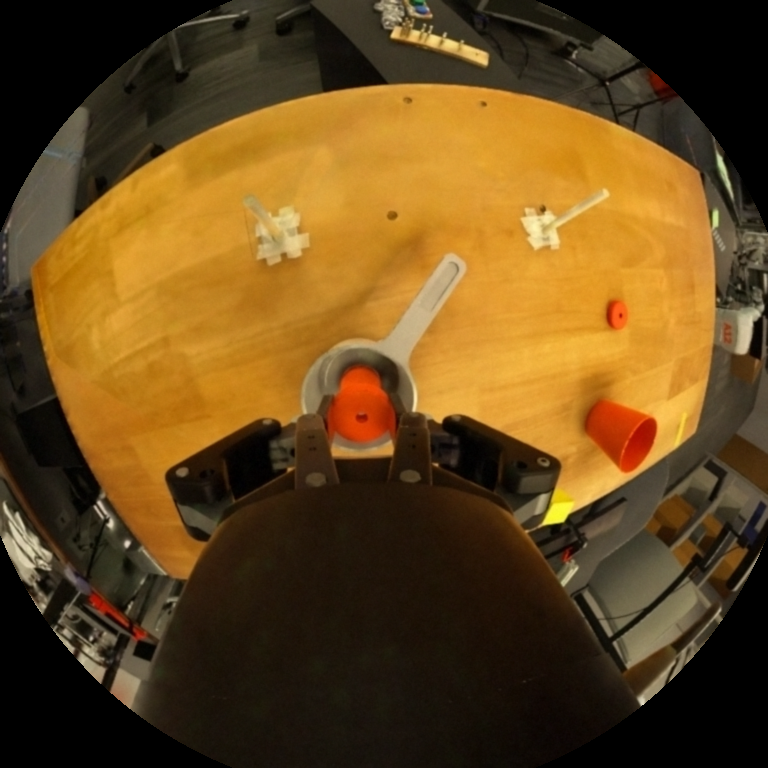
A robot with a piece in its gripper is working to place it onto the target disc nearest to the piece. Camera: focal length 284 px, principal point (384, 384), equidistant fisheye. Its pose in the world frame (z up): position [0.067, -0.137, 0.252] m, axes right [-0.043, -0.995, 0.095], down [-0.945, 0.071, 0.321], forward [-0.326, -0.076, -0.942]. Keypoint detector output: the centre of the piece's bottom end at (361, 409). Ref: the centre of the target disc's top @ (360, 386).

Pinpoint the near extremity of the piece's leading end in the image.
(359, 382)

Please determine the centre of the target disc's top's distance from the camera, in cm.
25.2 cm

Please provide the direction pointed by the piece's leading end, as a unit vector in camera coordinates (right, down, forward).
[-0.09, -0.43, 0.90]

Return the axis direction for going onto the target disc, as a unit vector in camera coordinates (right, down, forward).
[-0.09, -0.32, 0.94]

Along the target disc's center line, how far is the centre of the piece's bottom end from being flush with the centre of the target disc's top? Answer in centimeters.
Unclear at this size: about 6.90 to 9.50 cm. A closer look would settle it.

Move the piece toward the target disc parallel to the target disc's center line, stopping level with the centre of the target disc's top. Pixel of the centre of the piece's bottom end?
(359, 373)

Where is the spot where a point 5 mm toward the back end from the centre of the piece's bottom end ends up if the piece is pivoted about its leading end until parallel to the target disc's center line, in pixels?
(361, 412)

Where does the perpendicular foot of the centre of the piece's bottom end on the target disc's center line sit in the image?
(362, 427)

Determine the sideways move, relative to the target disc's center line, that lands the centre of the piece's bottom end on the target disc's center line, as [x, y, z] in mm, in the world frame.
[-12.3, -0.2, 0.0]

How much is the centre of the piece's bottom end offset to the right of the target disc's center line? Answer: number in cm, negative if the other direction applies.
-0.04

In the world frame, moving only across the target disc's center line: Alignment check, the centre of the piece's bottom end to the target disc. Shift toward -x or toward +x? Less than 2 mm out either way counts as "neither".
-x

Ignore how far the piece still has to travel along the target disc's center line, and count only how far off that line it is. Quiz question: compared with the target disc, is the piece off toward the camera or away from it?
Toward it

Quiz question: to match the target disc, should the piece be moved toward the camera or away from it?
Away from it

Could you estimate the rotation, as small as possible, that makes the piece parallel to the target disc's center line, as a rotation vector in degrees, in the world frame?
[0, 7, 0]

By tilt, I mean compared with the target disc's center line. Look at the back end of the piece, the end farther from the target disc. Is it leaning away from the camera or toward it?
Away
